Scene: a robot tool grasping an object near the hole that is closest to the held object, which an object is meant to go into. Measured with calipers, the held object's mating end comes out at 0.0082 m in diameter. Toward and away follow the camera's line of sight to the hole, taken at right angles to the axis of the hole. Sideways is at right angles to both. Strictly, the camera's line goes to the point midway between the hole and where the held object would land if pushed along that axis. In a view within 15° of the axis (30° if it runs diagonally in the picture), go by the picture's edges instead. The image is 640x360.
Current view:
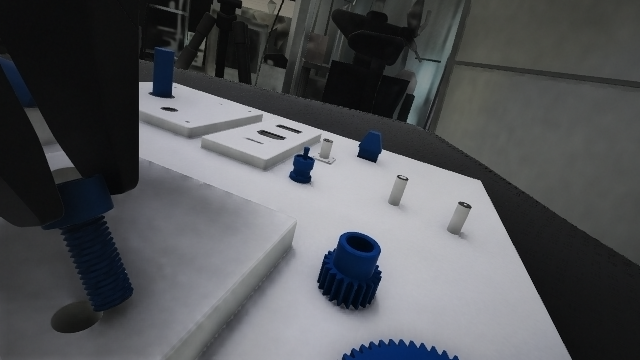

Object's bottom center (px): (114, 300)
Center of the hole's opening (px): (77, 315)
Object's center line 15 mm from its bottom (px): (89, 239)
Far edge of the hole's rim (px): (78, 300)
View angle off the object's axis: 70 deg
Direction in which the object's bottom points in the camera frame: [0.22, 0.95, 0.21]
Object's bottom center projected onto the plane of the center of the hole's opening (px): (114, 312)
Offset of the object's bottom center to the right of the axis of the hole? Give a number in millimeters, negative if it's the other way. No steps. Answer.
7
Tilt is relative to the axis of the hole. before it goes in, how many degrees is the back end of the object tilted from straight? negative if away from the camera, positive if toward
-23°
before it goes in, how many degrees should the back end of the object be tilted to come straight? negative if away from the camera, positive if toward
+23°
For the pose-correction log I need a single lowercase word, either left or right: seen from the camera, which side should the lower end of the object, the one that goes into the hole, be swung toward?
left
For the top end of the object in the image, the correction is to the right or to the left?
right
